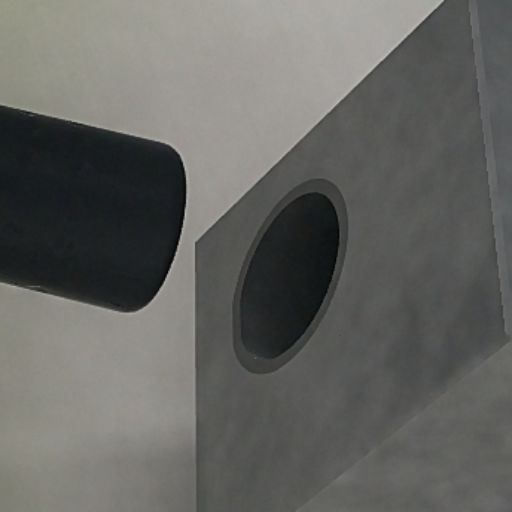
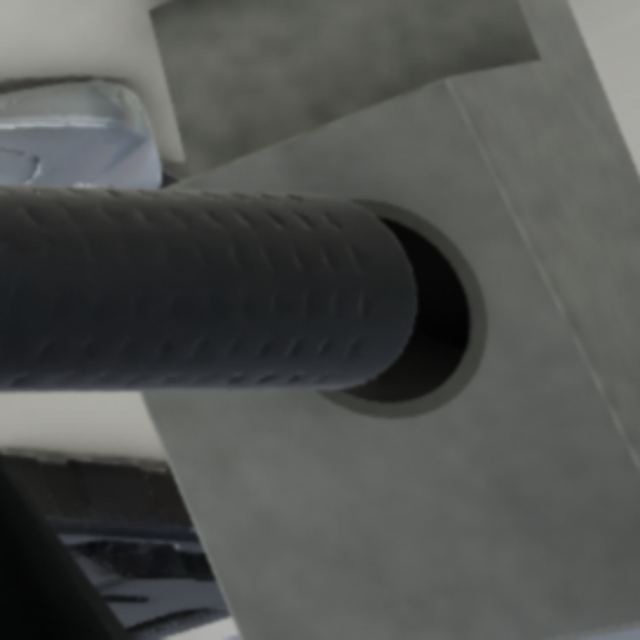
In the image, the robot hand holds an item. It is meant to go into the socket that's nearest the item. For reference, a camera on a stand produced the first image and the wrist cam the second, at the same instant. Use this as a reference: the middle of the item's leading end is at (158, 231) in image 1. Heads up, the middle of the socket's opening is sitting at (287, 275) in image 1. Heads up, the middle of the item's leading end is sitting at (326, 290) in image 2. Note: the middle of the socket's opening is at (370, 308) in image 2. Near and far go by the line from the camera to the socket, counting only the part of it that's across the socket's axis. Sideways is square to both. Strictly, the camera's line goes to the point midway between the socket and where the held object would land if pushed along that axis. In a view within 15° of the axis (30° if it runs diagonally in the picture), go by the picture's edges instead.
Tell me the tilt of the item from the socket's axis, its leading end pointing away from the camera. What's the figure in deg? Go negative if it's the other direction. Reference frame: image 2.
0
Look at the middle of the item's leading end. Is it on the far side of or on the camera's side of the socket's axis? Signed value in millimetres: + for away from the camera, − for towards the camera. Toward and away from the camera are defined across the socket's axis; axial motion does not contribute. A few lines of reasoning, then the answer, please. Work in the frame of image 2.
Image 2: leading end at (326, 290), socket at (370, 308)
Image 1: leading end at (158, 231), socket at (287, 275)
Let g be the gap along the axis, d the offset away from image 2's camera, and s the offset downward in image 2
s ≈ -3.8 mm
In image 2 it looks 3.3 mm out along the axis: 0.37 g + 0.93 d + 0.02 s = 3.3
In image 1 it looks 17.5 mm out along the axis: 0.89 g - 0.34 d - 0.31 s = 17.5
Solving: g = 17.1 mm, d = -3.2 mm
So: -3.2
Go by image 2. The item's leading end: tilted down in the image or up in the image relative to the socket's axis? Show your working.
Leading end at (326, 290)
50 mm back along its center line: (97, 287)
If it were straight, that would be at (136, 367)
The difference has a component of 89.7 px up in the image
At about 10.8 px/mm, that's 89.7 / 10.8 = 8.3 mm
Its tail end leans asin(8.3 / 50) = 10° that way, so its leading end points down in the image
So: Down
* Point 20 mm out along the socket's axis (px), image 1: (155, 224)
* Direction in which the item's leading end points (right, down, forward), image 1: [0.86, 0.21, 0.46]
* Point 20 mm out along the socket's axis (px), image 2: (311, 334)
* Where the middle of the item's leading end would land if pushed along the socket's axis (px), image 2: (377, 270)
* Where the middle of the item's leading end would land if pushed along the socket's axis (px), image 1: (269, 274)
